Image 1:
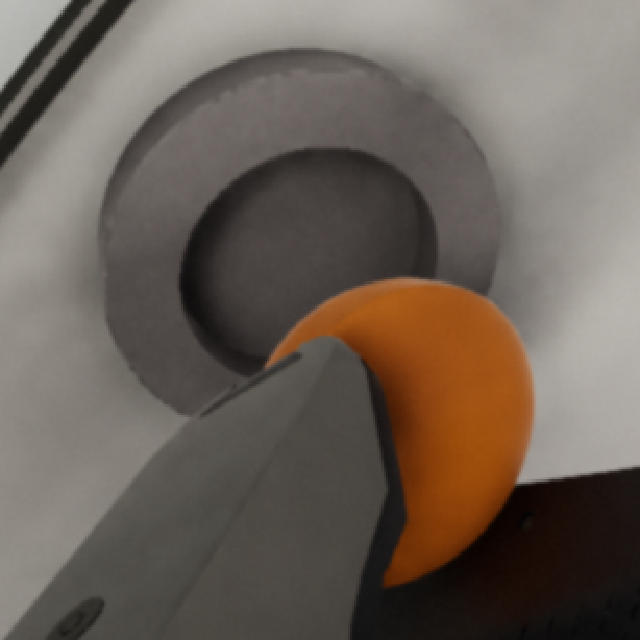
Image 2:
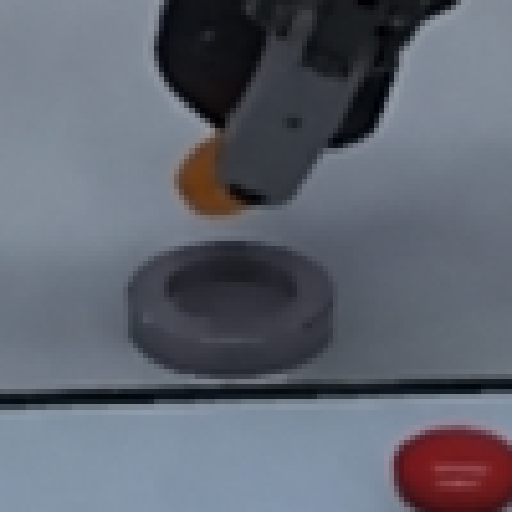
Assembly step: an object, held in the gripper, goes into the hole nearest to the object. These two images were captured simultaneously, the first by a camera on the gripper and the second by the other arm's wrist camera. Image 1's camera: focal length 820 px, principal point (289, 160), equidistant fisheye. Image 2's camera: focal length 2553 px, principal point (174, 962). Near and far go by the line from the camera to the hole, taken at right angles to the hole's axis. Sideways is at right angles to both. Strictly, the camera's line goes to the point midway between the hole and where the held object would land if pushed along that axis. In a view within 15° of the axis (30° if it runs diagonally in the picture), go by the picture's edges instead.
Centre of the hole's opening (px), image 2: (231, 288)
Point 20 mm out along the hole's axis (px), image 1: (365, 361)
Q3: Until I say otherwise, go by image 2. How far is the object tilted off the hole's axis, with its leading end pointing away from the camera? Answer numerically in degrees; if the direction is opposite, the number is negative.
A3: 1
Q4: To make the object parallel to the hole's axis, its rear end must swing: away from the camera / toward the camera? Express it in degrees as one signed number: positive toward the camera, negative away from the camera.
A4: -1
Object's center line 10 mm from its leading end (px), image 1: (437, 458)
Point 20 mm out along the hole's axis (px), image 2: (231, 215)
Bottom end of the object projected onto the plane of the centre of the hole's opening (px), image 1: (300, 287)
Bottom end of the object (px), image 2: (241, 183)
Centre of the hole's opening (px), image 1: (314, 274)
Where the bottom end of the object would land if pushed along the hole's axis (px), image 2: (240, 288)
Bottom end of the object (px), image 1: (375, 423)
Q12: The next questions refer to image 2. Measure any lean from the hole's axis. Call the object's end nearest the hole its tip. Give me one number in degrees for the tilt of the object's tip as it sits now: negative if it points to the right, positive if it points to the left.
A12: -21°
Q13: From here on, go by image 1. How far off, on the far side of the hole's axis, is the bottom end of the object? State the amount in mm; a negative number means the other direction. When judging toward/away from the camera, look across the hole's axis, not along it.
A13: 1
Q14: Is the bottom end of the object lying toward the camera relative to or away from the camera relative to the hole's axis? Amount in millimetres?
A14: 1 mm away
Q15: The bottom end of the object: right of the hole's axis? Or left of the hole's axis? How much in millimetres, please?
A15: 2 mm left
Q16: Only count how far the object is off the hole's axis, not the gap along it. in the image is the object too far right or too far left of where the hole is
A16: too far left
